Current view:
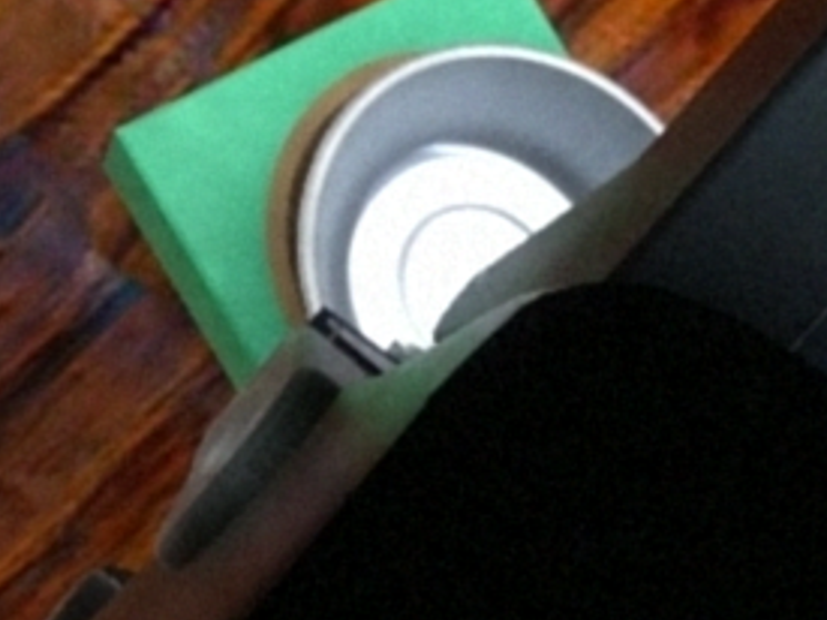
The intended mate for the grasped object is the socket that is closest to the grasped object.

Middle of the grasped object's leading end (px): (478, 287)
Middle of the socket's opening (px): (455, 236)
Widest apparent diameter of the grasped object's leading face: 308 px
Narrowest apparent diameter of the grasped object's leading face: 269 px
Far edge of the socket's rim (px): (594, 196)
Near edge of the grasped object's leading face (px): (341, 331)
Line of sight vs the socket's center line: 28°
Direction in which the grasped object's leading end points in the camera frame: [-0.29, 0.32, 0.90]
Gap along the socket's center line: 9.1 mm
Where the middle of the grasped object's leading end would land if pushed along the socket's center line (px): (456, 292)
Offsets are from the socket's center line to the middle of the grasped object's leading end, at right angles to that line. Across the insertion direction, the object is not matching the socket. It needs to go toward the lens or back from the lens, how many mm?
Back from the lens, 3.5 mm.
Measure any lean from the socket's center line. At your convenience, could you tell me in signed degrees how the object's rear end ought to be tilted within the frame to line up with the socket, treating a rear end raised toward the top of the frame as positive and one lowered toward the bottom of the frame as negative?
-7°
